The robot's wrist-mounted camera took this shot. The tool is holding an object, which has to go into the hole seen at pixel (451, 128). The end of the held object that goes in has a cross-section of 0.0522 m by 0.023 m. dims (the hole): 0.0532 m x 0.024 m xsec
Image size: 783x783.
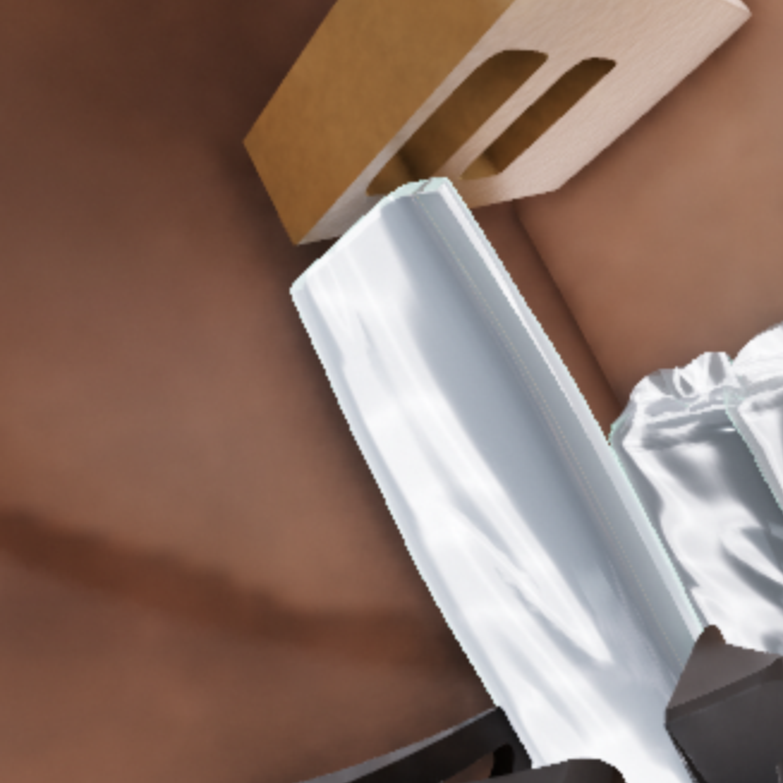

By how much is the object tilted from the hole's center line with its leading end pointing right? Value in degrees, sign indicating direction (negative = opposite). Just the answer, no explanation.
-1
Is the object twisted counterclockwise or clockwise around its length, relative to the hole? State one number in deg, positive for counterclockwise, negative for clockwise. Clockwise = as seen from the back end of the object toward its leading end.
-5
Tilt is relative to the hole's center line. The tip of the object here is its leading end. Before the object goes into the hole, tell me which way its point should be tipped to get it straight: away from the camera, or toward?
Away
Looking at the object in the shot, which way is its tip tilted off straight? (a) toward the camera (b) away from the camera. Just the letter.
a
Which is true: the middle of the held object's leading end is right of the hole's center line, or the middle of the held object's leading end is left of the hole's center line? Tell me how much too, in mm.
31.8 mm left
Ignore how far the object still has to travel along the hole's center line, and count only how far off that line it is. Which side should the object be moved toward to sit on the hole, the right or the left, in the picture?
right
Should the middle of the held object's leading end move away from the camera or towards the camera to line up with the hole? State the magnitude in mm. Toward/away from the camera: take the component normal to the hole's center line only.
20.4 mm towards
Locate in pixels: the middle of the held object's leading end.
(362, 237)
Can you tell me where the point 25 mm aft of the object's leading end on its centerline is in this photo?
(410, 322)
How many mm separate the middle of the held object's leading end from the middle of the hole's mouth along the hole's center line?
5.6 mm
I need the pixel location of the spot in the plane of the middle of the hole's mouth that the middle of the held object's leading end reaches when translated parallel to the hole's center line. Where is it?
(352, 219)
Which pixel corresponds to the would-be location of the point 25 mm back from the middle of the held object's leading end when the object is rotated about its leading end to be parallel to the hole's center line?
(407, 323)
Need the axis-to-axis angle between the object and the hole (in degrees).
2
